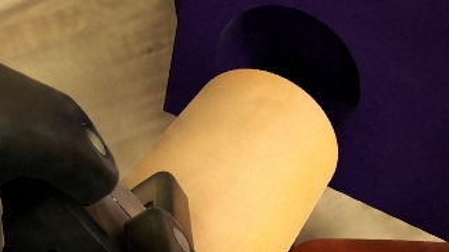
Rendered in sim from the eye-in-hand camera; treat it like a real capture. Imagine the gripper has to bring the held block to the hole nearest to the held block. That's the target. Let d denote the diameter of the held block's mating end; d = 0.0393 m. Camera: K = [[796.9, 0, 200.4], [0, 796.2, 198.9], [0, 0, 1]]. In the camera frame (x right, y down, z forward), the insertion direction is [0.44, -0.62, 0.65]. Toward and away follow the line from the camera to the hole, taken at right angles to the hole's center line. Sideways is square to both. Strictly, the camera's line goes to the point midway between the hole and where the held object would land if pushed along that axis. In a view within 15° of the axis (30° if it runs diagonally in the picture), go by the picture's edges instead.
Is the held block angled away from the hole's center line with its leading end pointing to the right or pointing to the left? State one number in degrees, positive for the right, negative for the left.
+1
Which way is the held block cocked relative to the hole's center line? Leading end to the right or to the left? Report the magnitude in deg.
Right, 1°
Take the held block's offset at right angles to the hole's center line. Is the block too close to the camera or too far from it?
Too far
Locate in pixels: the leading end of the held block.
(264, 136)
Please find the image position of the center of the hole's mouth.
(284, 77)
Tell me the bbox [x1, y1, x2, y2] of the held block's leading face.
[196, 67, 338, 197]
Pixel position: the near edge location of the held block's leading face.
(301, 85)
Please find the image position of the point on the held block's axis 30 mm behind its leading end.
(210, 211)
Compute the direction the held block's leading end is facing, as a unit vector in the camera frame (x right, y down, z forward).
[0.46, -0.61, 0.65]
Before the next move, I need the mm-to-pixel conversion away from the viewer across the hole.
3.0
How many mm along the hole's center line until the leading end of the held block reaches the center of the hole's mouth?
18.7 mm
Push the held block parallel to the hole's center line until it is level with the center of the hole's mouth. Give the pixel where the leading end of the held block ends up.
(292, 95)
